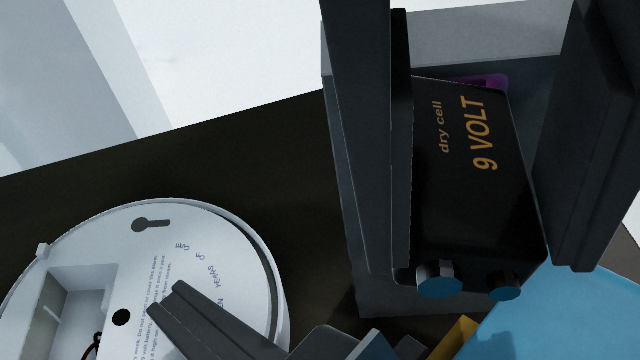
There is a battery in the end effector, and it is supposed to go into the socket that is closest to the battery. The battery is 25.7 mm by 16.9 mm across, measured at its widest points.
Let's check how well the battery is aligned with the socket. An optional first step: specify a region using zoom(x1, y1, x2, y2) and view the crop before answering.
zoom(310, 20, 640, 350)
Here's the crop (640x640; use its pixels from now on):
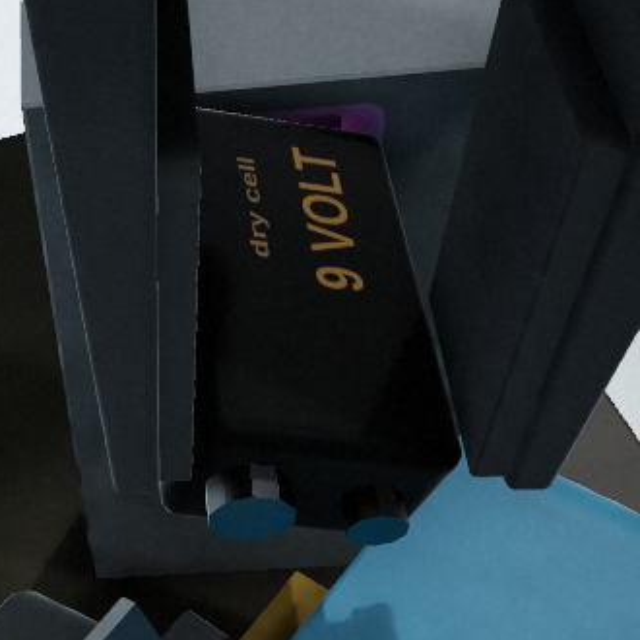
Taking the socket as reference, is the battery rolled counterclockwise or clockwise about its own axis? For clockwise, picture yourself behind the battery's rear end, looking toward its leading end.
clockwise
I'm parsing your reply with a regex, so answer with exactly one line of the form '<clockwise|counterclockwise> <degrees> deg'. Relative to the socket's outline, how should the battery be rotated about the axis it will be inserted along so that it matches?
counterclockwise 18 deg
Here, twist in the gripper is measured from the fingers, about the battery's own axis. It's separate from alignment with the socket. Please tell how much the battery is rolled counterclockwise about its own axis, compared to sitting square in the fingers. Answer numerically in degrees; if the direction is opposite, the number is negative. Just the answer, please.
-17
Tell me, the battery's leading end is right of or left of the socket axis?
right
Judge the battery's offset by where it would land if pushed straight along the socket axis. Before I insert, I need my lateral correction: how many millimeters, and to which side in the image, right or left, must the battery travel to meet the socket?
0.8 mm, left
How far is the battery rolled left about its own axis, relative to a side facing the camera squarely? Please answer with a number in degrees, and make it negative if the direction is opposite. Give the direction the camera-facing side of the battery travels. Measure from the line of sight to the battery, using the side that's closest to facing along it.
-26
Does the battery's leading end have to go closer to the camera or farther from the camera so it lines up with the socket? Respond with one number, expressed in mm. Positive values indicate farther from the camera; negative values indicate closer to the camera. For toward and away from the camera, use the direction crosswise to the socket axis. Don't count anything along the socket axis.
2.3
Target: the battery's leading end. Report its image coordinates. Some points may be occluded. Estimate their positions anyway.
[254, 164]
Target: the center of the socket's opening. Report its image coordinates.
[249, 175]
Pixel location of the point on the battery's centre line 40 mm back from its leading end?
[303, 452]
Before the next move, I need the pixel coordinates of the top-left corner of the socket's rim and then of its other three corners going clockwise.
[136, 131], [369, 111], [354, 216], [142, 233]
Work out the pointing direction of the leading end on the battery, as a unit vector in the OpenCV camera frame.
[0.00, -0.79, 0.62]
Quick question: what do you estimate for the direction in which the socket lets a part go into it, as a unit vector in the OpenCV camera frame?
[0.00, -0.78, 0.62]
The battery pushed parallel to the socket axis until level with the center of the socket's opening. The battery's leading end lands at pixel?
[253, 161]
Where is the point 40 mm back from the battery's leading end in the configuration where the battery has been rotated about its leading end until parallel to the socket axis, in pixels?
[303, 452]
